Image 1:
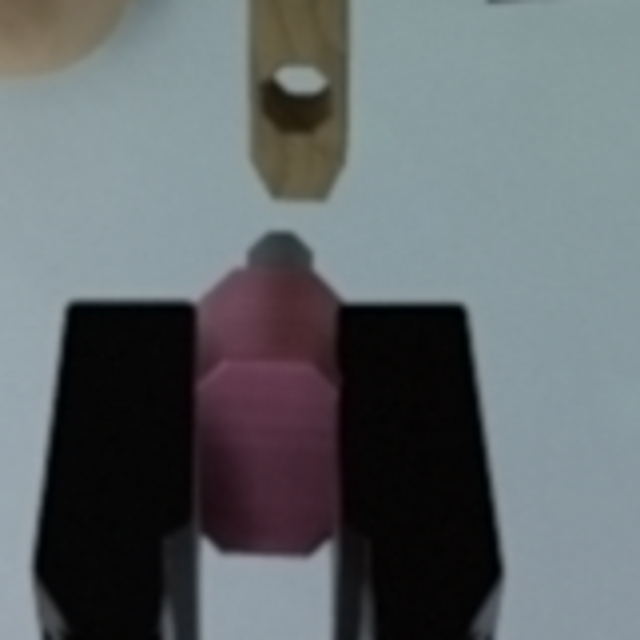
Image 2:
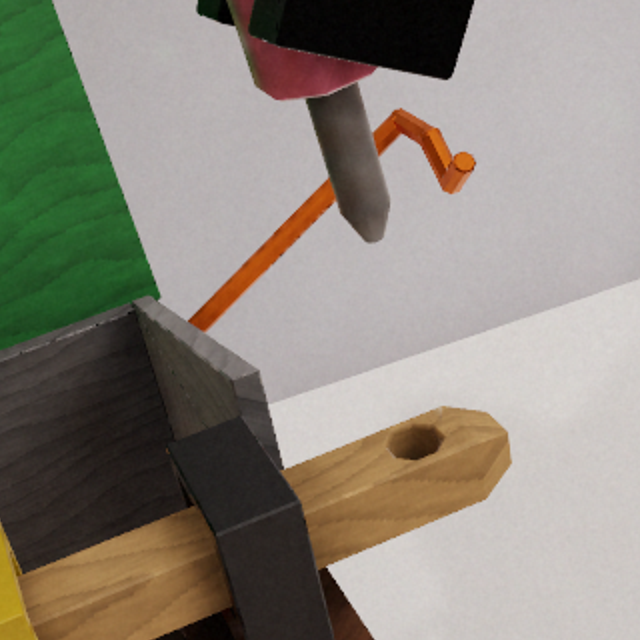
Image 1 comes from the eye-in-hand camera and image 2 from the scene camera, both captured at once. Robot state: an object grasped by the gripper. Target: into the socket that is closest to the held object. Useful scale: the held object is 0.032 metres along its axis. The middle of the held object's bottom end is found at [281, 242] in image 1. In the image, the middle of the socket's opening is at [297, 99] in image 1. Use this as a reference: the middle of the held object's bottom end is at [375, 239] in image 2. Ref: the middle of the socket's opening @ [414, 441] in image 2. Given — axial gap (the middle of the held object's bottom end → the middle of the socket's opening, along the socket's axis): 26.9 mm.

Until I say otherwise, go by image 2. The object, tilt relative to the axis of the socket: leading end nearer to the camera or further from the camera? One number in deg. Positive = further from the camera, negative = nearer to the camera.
-0.5

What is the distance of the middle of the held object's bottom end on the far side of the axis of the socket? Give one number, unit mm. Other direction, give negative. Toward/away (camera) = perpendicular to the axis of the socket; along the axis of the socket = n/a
0

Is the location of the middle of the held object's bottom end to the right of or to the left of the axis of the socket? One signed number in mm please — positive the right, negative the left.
0
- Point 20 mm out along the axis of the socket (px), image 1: [281, 202]
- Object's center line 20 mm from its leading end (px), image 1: [272, 365]
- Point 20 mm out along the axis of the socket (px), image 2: [388, 296]
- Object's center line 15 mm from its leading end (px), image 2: [337, 110]
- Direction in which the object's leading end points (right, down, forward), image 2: [0.32, 0.81, 0.49]
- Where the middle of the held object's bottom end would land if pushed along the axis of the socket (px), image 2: [410, 439]
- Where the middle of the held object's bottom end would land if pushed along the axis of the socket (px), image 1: [303, 97]

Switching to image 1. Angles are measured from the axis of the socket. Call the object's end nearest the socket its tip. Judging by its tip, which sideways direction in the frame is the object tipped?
Left

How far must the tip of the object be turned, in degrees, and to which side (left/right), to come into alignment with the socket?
1.8 degrees, right
